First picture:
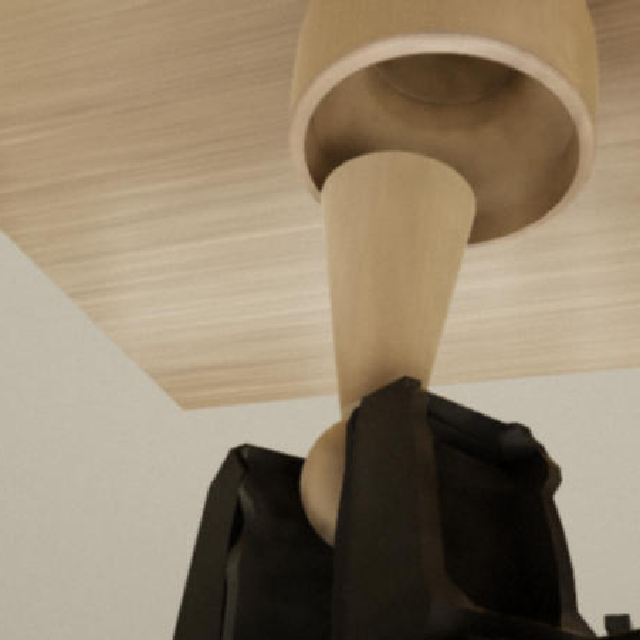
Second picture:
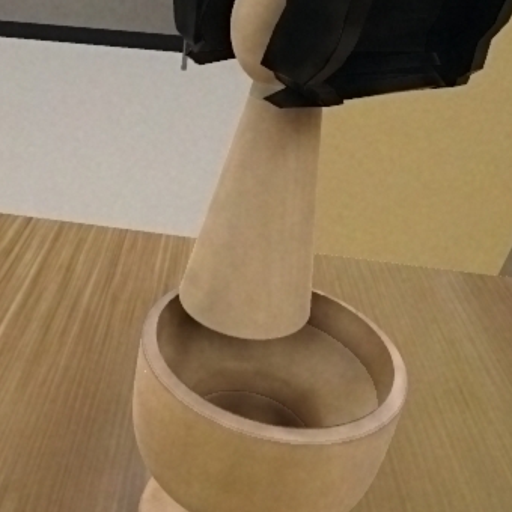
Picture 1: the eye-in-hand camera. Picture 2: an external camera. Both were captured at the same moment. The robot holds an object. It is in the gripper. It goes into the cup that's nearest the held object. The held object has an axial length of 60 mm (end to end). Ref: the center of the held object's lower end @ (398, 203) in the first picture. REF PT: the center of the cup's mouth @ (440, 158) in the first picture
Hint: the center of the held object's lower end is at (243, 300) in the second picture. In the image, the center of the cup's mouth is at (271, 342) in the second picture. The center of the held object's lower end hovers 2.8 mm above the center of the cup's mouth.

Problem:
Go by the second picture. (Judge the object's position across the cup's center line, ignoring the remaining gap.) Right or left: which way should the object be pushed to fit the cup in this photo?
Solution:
It should be pushed to the right.

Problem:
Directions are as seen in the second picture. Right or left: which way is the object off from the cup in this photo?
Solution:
It's off to the left.

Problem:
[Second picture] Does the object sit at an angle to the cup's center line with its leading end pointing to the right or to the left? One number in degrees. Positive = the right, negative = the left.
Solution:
0

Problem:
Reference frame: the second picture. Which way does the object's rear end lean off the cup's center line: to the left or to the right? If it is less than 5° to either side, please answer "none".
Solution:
none

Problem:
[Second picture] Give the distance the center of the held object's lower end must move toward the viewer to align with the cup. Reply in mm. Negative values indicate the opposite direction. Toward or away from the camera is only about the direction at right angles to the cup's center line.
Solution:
7

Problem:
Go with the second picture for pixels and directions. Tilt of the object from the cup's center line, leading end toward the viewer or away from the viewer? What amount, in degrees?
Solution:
0°

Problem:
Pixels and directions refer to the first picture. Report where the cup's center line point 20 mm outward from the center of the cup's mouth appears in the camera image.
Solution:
(434, 262)

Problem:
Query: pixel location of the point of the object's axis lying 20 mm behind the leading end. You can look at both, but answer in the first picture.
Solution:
(389, 307)

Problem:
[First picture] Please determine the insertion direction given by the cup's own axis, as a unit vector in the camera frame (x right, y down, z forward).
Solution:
[0.07, -0.88, 0.47]

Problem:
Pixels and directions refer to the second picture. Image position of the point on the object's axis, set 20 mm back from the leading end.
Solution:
(262, 206)

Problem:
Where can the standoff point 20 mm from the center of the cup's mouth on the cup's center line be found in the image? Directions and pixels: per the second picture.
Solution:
(295, 248)

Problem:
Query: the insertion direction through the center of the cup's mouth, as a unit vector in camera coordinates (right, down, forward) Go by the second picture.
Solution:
[-0.04, 0.82, 0.58]

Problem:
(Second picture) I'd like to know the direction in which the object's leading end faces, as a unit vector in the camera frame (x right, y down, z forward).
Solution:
[-0.04, 0.82, 0.57]

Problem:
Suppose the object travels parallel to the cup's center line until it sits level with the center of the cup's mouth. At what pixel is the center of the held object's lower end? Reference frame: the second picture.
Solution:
(240, 312)

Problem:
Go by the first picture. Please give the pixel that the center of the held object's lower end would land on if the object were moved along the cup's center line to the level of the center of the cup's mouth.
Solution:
(399, 190)

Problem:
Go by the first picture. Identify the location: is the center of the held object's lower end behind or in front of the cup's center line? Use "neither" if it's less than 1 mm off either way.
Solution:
behind

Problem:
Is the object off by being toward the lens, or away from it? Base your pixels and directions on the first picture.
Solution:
Away from the lens, 8 mm.
